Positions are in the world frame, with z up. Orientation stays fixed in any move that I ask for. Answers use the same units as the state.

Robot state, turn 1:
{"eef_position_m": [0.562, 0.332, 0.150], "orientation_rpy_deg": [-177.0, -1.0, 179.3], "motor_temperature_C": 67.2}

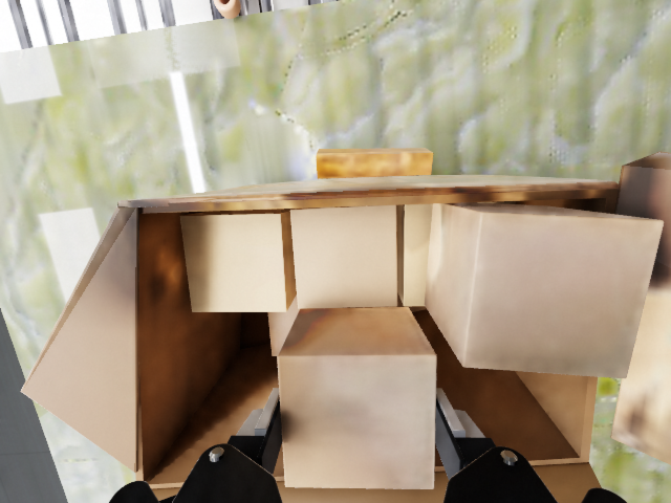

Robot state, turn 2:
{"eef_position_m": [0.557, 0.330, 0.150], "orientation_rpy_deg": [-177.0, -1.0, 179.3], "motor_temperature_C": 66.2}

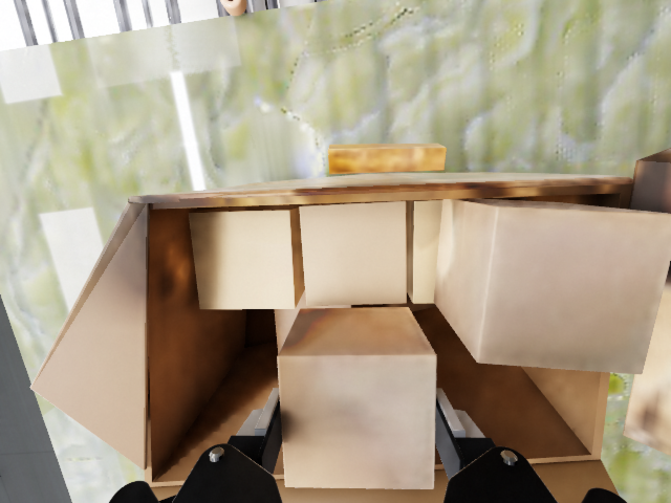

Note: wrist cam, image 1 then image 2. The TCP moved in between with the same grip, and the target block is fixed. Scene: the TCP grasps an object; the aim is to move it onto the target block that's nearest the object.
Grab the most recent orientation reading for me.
[-177.0, -1.0, 179.3]
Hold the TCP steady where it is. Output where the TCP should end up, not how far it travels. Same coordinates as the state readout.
[0.557, 0.330, 0.150]
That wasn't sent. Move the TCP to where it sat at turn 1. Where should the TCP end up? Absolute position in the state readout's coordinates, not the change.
[0.562, 0.332, 0.150]
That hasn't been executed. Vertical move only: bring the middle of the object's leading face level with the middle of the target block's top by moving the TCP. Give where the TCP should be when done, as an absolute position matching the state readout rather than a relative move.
[0.557, 0.330, 0.100]
